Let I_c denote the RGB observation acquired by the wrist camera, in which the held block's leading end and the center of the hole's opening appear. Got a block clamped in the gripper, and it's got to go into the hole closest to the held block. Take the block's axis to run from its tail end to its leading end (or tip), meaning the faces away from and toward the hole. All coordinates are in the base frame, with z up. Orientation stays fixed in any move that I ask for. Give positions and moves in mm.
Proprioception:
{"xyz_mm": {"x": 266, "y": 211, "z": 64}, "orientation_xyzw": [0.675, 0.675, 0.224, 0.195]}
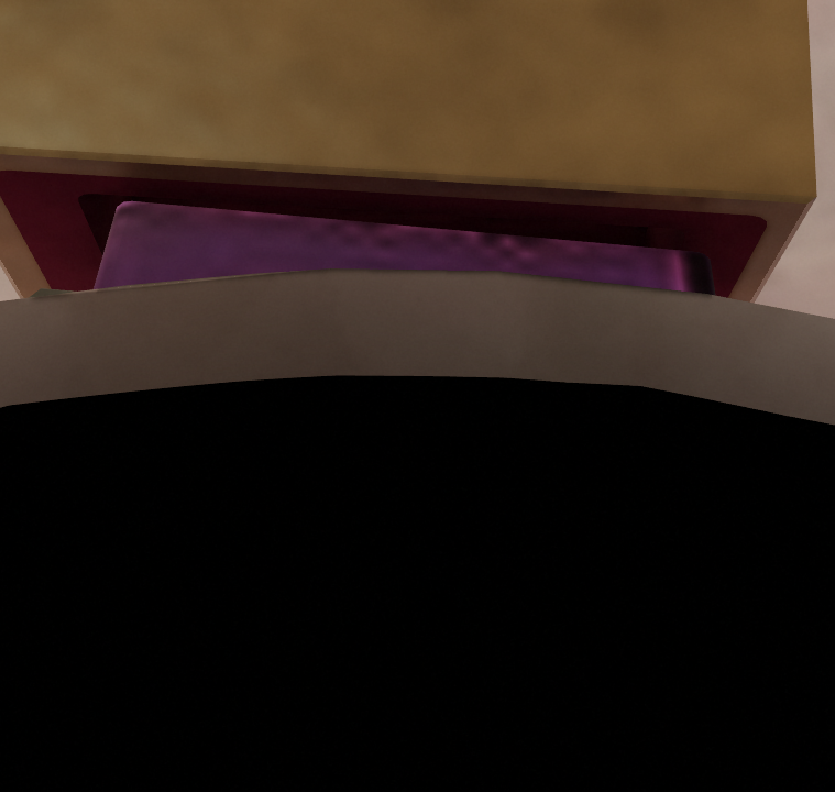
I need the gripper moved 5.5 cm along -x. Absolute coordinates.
{"x": 211, "y": 211, "z": 64}
